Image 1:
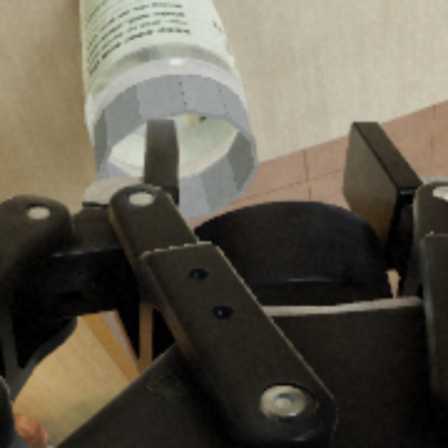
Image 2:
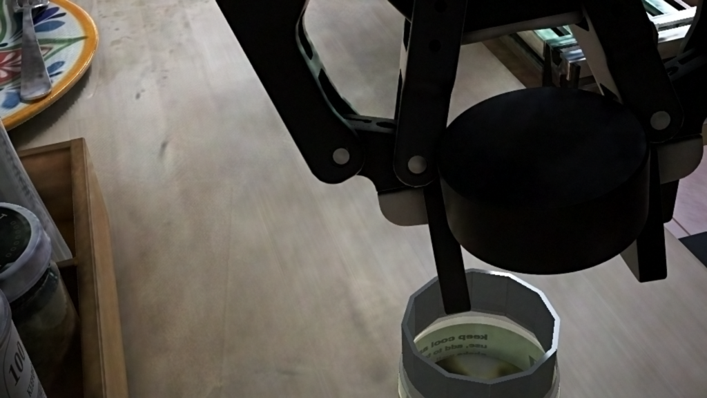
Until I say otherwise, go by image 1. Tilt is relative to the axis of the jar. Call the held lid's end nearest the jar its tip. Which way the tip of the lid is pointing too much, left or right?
It points too much to the right.
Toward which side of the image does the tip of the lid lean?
Right
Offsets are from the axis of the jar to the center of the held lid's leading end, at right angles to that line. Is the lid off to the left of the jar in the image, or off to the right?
It's off to the right.
